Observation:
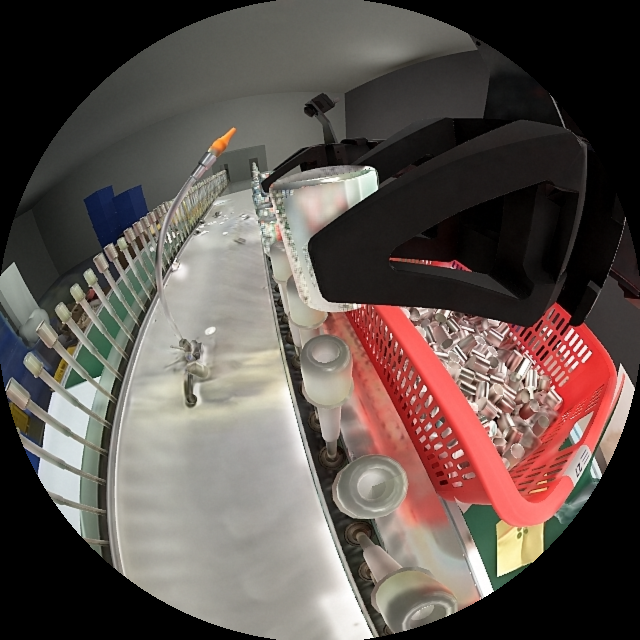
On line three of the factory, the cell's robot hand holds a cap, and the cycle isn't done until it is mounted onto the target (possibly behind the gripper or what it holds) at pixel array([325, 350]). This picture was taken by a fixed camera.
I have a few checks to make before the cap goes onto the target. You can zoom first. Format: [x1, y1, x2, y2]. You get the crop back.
[250, 110, 590, 450]
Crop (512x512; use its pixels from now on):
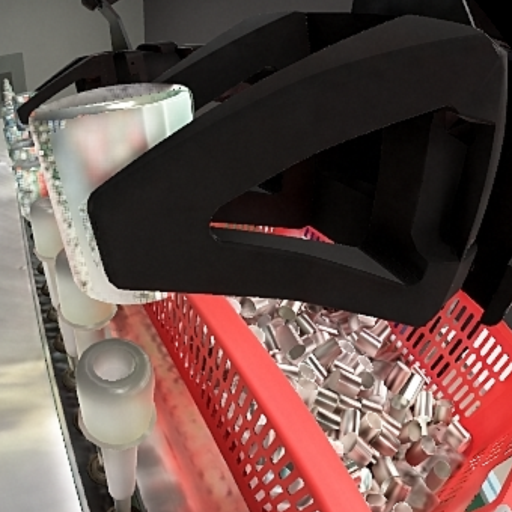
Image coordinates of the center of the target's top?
(114, 362)
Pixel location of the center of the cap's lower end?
(136, 261)
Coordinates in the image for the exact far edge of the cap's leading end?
(134, 230)
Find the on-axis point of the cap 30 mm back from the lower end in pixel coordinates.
(110, 107)
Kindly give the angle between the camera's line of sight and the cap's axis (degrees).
56.5°
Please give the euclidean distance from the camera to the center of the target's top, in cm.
8.3 cm
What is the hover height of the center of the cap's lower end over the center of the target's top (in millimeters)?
27.4 mm
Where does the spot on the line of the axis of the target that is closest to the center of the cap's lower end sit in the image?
(110, 271)
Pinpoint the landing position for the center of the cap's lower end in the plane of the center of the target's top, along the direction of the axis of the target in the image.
(134, 352)
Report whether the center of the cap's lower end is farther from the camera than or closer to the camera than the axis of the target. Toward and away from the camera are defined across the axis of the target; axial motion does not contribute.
farther
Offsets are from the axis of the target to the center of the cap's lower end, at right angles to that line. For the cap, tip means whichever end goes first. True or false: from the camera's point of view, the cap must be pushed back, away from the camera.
False
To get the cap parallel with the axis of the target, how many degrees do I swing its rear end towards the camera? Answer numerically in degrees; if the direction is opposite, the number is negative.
+0.8
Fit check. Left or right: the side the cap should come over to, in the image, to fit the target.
Left
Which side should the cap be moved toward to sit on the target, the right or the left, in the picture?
left
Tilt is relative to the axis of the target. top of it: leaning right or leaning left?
left
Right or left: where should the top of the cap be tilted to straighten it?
right
